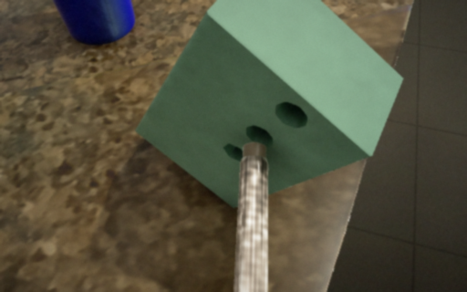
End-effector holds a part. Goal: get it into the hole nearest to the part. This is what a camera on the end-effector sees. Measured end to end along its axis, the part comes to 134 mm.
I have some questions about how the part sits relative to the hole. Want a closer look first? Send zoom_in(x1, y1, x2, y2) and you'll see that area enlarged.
zoom_in(160, 120, 290, 250)
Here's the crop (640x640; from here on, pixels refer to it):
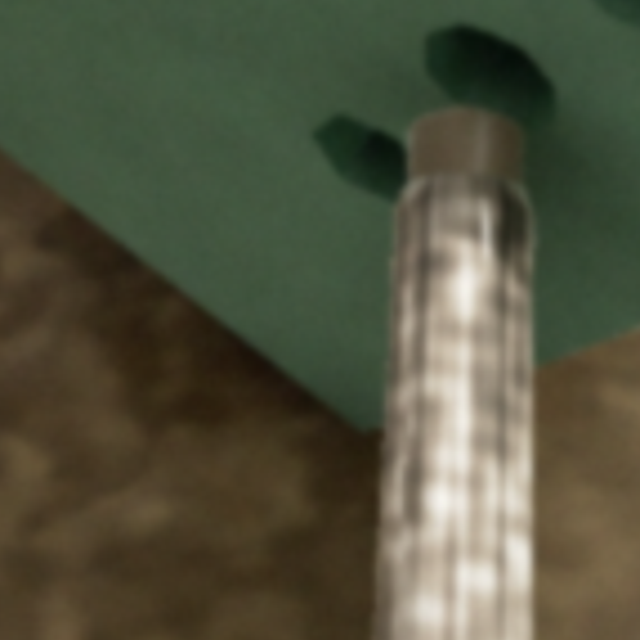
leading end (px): [466, 118]
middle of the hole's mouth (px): [489, 79]
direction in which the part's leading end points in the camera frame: [0.05, -0.93, 0.36]
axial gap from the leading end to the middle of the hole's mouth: 2.9 mm
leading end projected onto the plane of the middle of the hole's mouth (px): [483, 91]

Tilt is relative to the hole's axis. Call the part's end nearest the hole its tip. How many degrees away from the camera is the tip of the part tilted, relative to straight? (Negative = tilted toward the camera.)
-7.1°

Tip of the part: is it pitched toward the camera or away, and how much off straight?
Toward, 7.1°

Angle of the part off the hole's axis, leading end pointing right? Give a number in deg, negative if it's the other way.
-28.3

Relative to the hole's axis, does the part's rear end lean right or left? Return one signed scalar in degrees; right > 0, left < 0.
28.3

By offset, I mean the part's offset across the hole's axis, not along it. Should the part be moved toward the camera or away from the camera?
toward the camera

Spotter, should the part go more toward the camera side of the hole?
Yes
